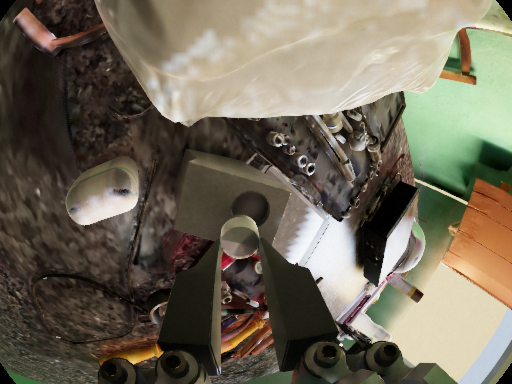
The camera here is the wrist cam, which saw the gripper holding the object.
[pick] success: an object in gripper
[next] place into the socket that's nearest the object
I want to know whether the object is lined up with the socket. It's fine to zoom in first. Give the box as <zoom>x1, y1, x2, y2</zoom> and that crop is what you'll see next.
<zoom>170, 150, 290, 270</zoom>
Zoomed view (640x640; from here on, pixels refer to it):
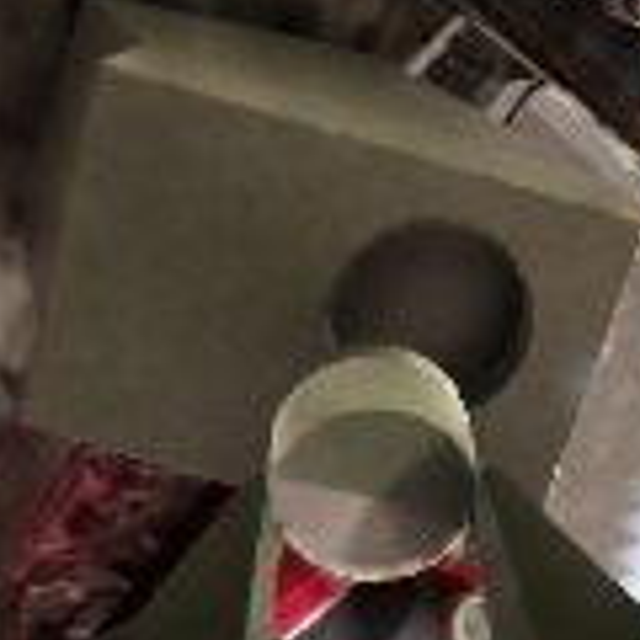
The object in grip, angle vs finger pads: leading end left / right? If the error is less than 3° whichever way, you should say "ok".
ok
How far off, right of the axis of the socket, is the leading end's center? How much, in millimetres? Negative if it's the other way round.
-7
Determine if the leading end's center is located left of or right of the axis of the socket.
Left
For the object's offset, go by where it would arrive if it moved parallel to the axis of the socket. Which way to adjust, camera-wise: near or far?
Near.
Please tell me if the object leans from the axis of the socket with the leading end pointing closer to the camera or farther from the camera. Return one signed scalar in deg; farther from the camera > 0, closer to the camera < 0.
-4
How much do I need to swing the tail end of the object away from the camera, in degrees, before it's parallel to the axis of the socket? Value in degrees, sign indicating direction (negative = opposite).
-4
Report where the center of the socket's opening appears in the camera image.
[430, 322]
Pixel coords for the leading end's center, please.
[370, 430]
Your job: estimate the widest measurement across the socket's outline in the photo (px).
208 px
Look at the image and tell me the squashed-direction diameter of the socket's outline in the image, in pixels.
196 px
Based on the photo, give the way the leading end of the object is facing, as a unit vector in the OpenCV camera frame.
[-0.10, -0.30, 0.95]
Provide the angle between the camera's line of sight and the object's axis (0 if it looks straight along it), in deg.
28°
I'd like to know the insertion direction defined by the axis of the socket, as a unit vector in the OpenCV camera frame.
[-0.08, -0.23, 0.97]
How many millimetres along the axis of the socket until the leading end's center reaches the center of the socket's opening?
18 mm
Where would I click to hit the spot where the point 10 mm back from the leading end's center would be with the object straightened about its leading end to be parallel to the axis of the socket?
[371, 476]
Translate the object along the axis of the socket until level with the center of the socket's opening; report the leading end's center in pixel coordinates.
[368, 362]
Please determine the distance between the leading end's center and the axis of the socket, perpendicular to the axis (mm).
8 mm
